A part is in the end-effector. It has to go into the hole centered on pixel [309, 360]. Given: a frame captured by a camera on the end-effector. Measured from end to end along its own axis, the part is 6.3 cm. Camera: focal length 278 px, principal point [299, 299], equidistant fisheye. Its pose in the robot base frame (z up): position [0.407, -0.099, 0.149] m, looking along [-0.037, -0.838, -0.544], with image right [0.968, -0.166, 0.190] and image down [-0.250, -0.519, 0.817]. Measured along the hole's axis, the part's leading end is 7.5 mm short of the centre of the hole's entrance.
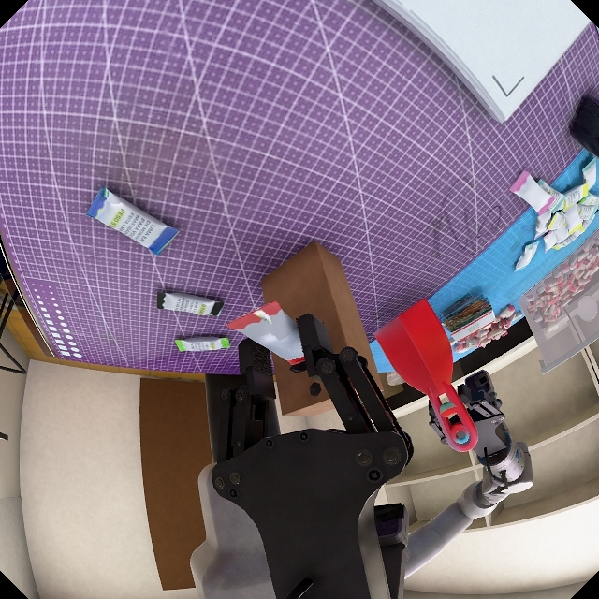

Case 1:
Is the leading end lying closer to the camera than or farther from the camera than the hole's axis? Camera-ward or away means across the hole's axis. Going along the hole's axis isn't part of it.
closer
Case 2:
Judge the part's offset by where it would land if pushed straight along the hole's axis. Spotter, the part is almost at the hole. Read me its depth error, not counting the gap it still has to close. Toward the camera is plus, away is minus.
+7.3 mm
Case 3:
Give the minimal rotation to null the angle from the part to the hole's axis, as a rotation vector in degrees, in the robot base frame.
[3, 2, 13]
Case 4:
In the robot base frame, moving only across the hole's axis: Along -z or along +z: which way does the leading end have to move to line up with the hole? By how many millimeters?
-z, 2.2 mm
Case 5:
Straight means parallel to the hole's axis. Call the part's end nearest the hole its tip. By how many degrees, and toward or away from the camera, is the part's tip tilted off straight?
8 degrees, away from the camera.
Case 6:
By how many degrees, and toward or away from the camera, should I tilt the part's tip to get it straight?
8 degrees, toward the camera.
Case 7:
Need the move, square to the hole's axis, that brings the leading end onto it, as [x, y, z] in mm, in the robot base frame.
[-6.3, -3.7, -2.2]
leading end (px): [311, 358]
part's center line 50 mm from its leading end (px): [264, 324]
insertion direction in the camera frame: [0.64, 0.32, 0.70]
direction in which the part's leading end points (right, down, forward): [0.47, 0.47, 0.75]
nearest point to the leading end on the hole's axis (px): [301, 359]
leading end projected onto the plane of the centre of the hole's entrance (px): [318, 359]
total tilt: 13°
